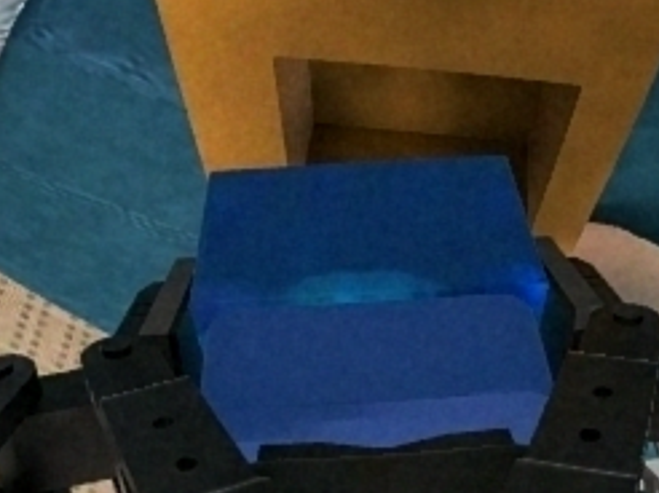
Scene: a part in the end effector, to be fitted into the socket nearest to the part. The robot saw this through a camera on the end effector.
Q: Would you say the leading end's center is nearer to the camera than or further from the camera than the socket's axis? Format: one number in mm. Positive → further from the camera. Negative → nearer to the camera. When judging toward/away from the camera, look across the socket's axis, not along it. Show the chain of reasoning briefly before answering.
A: Leading end at (363, 271), socket at (418, 160)
Gap along the axis ≈ 28.5 mm
Pushed straight in, it lands at (376, 170)
Its miss has a component of 14.2 px further from the camera
Scale that way ≈ 2.3 px/mm
Offset = 14.2 / 2.3 = 6.2 mm
So: 6.2
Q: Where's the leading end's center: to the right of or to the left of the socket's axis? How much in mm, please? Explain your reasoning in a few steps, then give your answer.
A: Leading end at (363, 271), socket at (418, 160)
Gap along the axis ≈ 28.5 mm
Pushed straight in, it lands at (376, 170)
Its miss has a component of 41.6 px to the left
Scale that way ≈ 4.02 px/mm
Offset = 41.6 / 4.02 = 10.3 mm
So: 10.3 mm left
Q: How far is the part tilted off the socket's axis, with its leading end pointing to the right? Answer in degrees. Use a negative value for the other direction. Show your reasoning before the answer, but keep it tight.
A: Leading end at (363, 271)
30 mm back along its center line: (371, 374)
If it were straight, that would be at (347, 393)
The difference has a component of 21.8 px to the right
At about 4.76 px/mm, that's 21.8 / 4.76 = 4.6 mm
Its rear end leans asin(4.6 / 30) = 9° that way, so its leading end points to the left
So: -9
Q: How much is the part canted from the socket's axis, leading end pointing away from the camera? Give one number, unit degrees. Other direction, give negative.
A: 19
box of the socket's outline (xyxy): [272, 55, 583, 240]
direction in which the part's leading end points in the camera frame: [-0.07, -0.64, 0.77]
